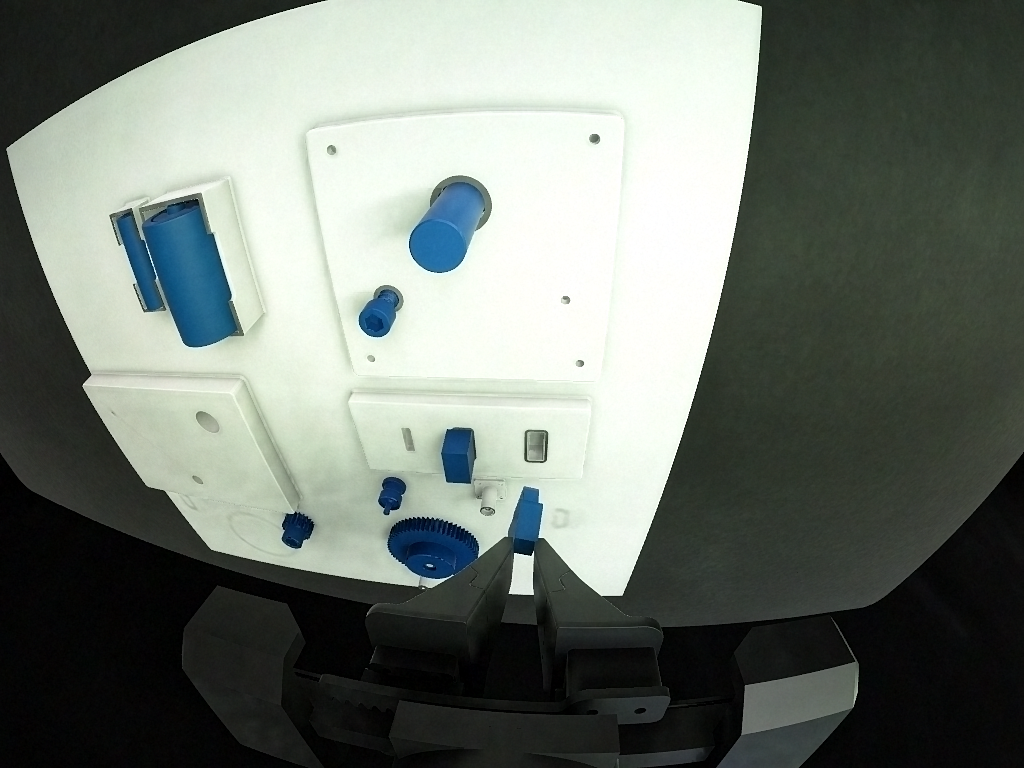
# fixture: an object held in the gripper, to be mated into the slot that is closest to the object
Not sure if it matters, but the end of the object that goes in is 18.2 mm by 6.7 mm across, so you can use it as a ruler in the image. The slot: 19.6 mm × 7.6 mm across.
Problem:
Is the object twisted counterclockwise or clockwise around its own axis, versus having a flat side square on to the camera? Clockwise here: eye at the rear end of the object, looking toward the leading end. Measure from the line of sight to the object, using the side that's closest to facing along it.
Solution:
Clockwise

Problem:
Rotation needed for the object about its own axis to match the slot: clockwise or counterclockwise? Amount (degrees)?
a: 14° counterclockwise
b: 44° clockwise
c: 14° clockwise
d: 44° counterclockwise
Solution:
a

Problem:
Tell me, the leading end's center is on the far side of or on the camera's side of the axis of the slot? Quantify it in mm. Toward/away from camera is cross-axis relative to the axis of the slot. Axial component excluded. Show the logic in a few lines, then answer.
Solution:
Leading end at (525, 501), slot at (536, 446)
Gap along the axis ≈ 33.6 mm
Pushed straight in, it lands at (528, 446)
Its miss has a component of 0.3 px away from the camera
Scale that way ≈ 1.41 px/mm
Offset = 0.3 / 1.41 = 0.2 mm
Answer: Far side, 0.2 mm

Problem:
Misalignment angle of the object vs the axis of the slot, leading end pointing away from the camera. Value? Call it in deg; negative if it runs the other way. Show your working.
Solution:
If it were straight, the object would be seen about 53° from end-on
It's seen about 45° from end-on
Its rear end leans 53 - 45 = 8° towards the camera, so its leading end points away from the camera
Answer: +8

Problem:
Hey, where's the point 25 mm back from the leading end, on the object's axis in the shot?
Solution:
(523, 545)

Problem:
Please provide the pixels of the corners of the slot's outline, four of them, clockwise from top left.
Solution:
(528, 432), (544, 432), (543, 460), (528, 460)

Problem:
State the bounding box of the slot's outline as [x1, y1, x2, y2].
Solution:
[528, 432, 544, 460]

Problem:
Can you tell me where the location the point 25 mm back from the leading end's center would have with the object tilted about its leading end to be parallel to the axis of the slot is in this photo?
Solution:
(523, 550)

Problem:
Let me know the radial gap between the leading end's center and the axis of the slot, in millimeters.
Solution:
3.6 mm
